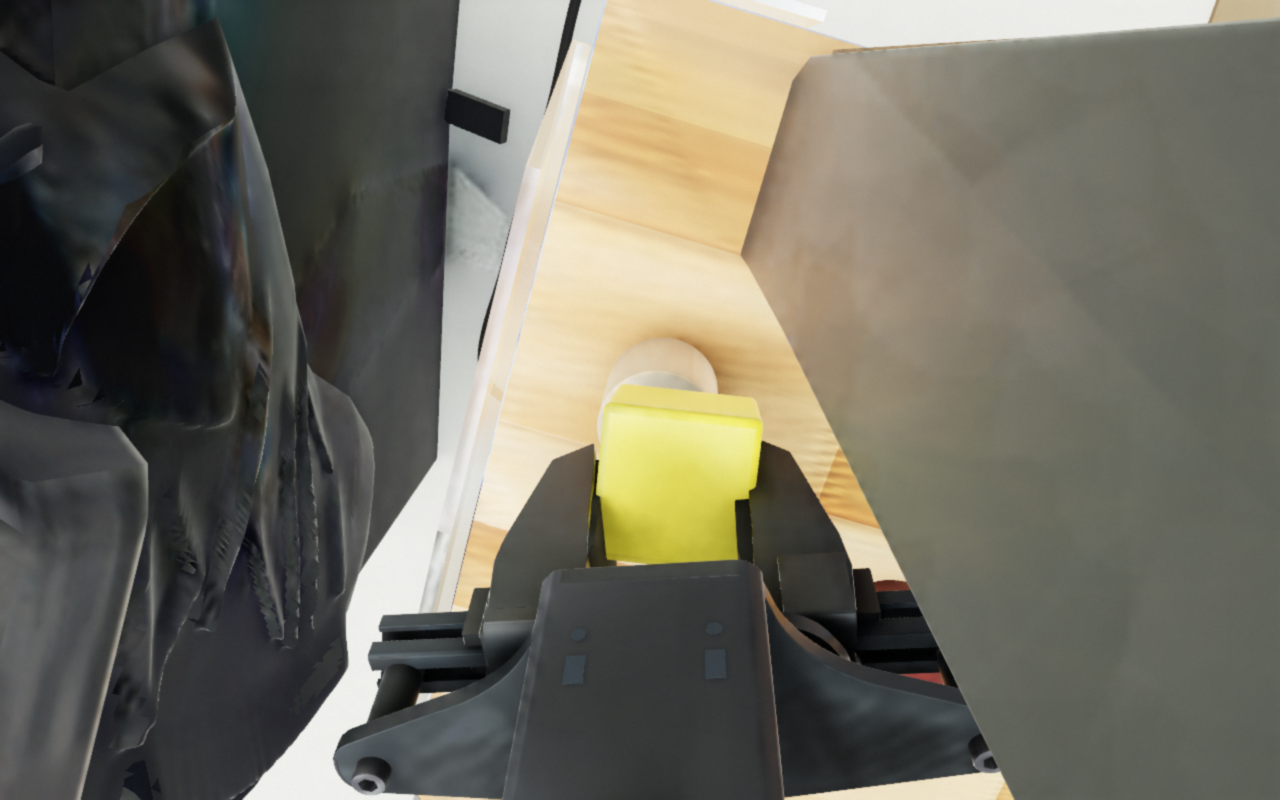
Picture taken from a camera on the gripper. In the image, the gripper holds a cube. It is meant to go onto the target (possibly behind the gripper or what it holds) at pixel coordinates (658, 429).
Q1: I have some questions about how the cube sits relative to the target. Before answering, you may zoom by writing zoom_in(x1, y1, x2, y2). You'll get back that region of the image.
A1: zoom_in(510, 290, 840, 620)
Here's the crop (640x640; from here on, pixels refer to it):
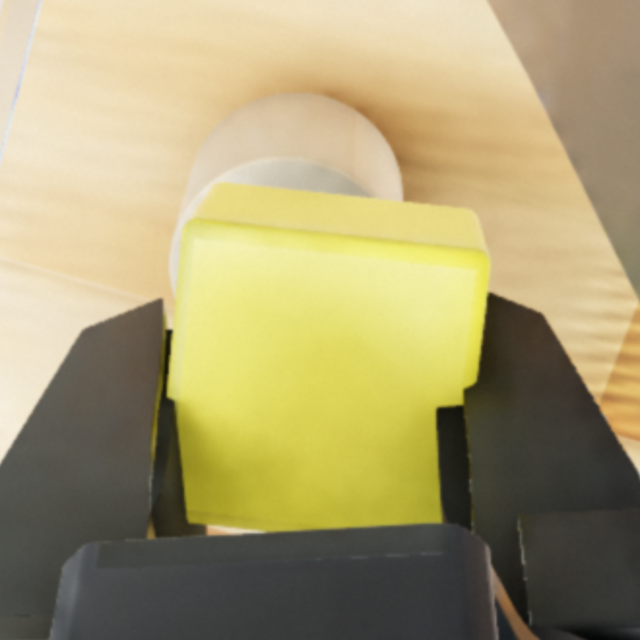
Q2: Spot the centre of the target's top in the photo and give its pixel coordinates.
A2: [287, 270]
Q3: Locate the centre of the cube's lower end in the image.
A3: [330, 326]
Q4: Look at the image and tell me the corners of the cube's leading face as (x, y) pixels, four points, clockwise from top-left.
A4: [212, 178], [479, 208], [447, 472], [186, 442]
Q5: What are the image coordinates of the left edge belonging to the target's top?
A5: [167, 260]
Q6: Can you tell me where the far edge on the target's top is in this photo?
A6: [278, 380]
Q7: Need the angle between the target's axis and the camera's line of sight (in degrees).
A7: 21 deg
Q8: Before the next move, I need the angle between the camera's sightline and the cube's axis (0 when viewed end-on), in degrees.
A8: 13 deg
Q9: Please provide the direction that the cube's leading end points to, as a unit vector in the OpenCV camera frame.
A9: [0.08, -0.15, 0.98]
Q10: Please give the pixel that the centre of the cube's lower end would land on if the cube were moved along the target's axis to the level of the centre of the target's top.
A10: [333, 261]
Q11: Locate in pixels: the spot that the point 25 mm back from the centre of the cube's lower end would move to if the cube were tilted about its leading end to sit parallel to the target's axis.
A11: [325, 426]
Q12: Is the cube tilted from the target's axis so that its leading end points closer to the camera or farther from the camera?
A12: farther
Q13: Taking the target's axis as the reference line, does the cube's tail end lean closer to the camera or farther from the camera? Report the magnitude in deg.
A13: closer, 10 deg
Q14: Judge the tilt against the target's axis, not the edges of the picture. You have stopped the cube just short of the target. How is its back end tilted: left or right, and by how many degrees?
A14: Left, 2°
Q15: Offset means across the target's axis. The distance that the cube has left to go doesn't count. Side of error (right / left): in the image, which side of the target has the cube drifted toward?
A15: Right
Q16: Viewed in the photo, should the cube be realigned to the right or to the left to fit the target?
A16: Left
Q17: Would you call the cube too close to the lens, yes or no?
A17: Yes
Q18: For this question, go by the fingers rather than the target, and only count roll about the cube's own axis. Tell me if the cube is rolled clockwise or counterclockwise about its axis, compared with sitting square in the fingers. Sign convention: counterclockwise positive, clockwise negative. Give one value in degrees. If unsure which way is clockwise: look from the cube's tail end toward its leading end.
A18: -10
